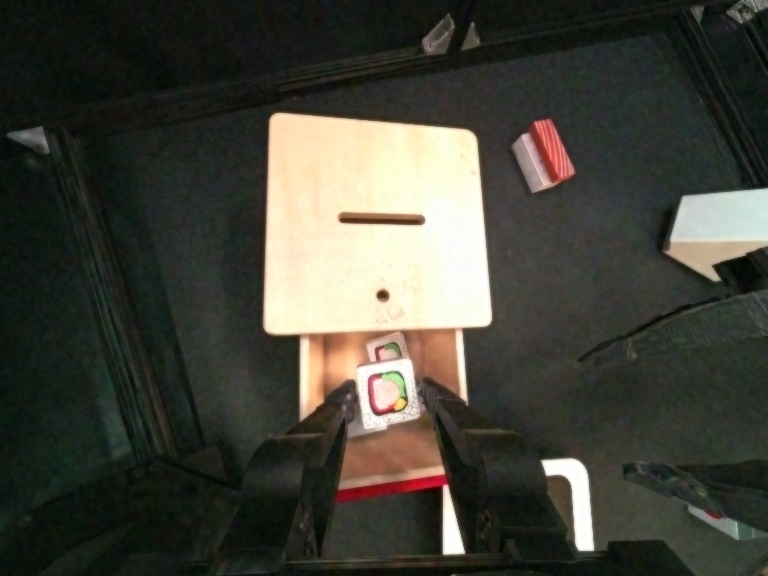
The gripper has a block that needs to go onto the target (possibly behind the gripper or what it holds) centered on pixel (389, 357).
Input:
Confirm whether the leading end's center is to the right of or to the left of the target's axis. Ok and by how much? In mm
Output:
11.7 mm left
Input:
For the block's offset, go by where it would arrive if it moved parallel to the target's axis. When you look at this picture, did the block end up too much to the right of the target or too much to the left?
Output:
left
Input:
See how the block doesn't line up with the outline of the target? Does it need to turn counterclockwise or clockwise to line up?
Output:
counterclockwise
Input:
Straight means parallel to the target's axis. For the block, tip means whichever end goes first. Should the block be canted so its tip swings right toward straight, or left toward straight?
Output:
Left
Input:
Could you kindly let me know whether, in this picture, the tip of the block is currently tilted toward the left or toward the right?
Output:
The tip is tilted toward the right.
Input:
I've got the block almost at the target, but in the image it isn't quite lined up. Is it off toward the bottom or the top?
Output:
bottom
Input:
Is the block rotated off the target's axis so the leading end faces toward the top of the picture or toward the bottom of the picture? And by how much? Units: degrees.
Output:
7° down
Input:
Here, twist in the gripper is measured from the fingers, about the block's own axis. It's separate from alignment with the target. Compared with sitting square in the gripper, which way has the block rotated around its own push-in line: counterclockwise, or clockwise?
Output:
It has rotated counterclockwise, by 6 degrees.
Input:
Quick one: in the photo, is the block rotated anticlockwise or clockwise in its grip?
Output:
It's rotated anticlockwise in its grip.
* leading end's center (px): [385, 386]
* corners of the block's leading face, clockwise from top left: [356, 364], [405, 355], [415, 409], [363, 419]
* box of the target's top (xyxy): [365, 332, 413, 383]
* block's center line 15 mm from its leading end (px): [387, 390]
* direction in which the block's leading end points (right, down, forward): [-0.07, 0.24, 0.97]
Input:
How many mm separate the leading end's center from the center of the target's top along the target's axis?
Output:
Hard to tell from nearly end-on: roughly 32 to 56 mm. A side view would settle it.
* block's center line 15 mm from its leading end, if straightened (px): [388, 392]
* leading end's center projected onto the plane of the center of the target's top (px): [377, 371]
